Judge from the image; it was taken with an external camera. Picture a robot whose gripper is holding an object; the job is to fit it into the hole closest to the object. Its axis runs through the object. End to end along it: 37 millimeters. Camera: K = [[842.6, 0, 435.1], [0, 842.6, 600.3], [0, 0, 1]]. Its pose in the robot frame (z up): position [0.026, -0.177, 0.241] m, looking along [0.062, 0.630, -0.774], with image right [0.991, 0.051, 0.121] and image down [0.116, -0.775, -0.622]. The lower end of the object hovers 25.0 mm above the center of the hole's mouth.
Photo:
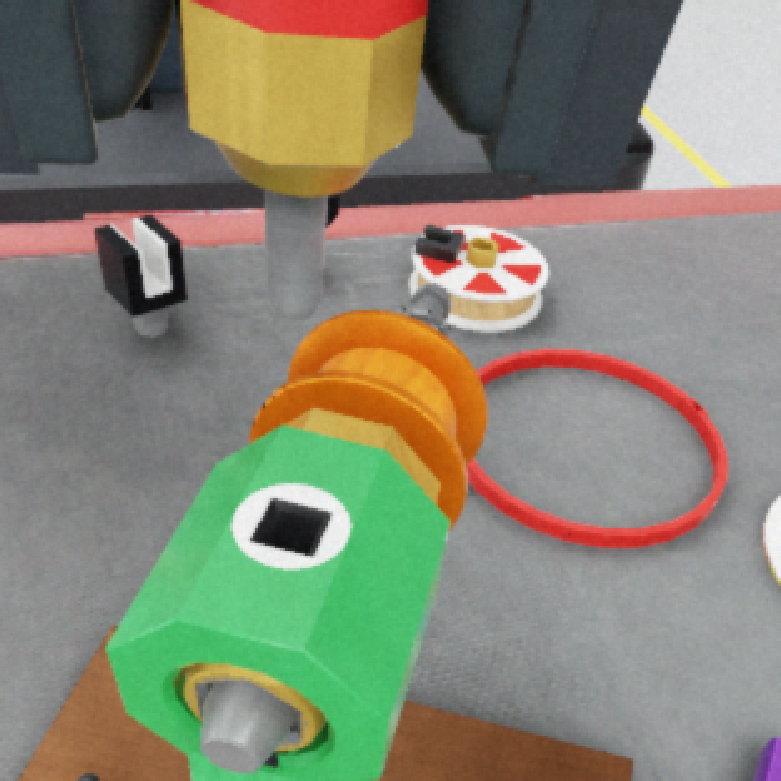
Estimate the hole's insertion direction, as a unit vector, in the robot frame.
[0.00, 0.00, -1.00]
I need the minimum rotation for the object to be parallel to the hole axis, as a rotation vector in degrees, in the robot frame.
[-1, -2, 0]
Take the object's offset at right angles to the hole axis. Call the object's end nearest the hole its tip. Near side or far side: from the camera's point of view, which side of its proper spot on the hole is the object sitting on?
Far side
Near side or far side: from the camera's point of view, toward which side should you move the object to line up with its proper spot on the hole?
Near side
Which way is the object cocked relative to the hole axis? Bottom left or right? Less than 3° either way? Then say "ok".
ok
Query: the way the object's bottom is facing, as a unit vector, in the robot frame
[-0.03, 0.02, -1.00]
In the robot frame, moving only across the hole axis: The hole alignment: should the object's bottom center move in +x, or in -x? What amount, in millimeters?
0.0 mm
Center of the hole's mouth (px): x=291, y=524
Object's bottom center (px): x=294, y=311
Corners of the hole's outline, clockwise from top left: x=273, y=497, x=329, y=511, x=310, y=553, x=252, y=538
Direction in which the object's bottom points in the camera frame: [-0.15, 0.60, 0.79]
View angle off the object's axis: 56°
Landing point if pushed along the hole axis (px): x=296, y=507
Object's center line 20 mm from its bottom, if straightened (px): x=291, y=64
